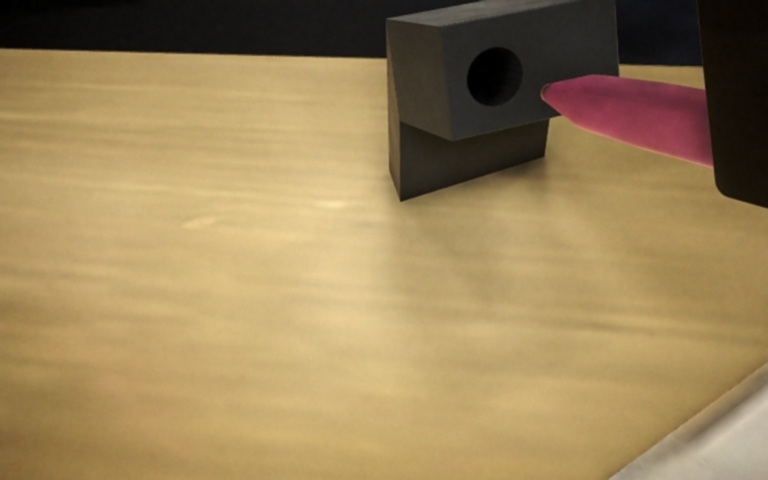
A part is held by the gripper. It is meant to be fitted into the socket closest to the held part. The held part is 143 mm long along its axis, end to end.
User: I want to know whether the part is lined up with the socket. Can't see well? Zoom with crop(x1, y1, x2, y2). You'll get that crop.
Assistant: crop(360, 0, 700, 340)
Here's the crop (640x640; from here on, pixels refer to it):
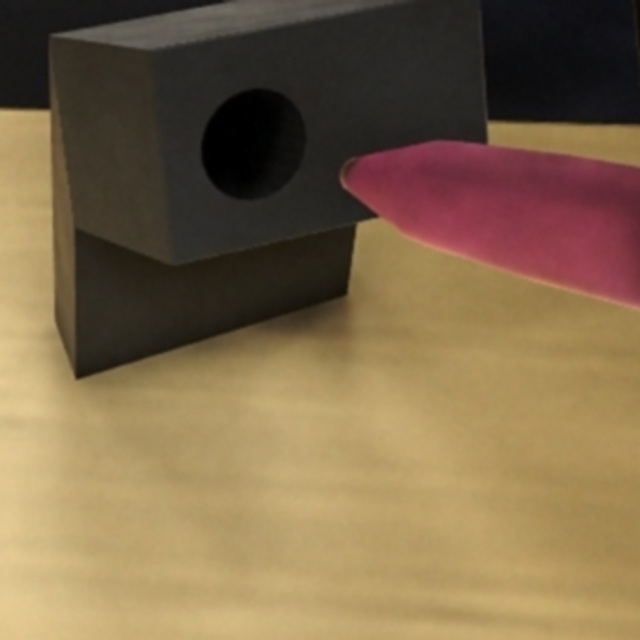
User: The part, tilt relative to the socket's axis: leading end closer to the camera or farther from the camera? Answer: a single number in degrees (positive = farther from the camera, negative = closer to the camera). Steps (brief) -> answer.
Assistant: If it were straight, the part would be seen about 31° from end-on
It's seen about 35° from end-on
Its back end leans 35 - 31 = 4° farther from the camera, so its leading end points closer to the camera
Answer: -4
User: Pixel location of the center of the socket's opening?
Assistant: (254, 144)
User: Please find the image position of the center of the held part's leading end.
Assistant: (350, 173)
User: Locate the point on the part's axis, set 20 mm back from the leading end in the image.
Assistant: (483, 202)
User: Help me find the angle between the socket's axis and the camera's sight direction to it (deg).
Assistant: 28
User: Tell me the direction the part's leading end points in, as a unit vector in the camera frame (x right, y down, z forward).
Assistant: [-0.43, -0.26, 0.87]
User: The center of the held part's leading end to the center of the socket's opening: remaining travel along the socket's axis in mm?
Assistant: 20.2 mm
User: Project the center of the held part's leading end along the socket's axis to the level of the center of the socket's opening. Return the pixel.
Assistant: (251, 149)
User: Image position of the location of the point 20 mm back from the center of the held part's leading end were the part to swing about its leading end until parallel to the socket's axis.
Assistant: (470, 201)
